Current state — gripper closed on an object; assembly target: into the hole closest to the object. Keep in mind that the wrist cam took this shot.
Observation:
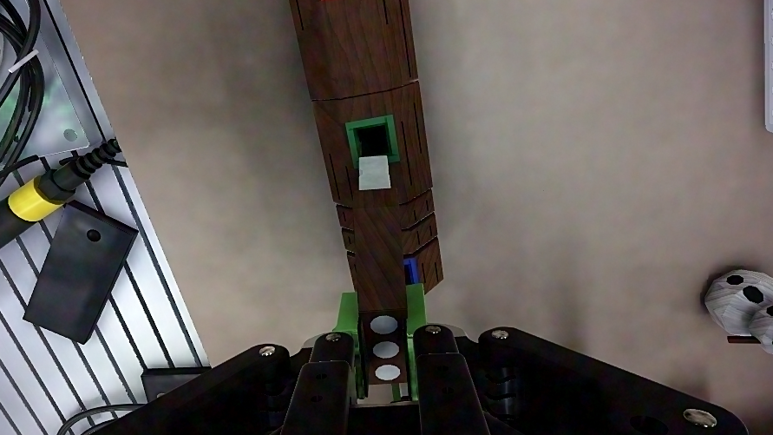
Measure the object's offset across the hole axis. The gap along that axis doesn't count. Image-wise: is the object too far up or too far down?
Too far down

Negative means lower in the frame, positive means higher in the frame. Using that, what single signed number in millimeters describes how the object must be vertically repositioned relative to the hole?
+9.2 mm

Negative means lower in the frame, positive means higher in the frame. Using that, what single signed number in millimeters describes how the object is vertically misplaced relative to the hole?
-9.2 mm

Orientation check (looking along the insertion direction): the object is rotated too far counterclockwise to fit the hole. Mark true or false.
False

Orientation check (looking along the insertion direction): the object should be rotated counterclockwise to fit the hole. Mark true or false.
True

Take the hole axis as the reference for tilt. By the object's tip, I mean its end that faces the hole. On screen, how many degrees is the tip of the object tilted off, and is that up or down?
13°, up

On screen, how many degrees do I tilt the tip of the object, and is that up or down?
13°, down

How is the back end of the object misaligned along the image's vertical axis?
Tilted down
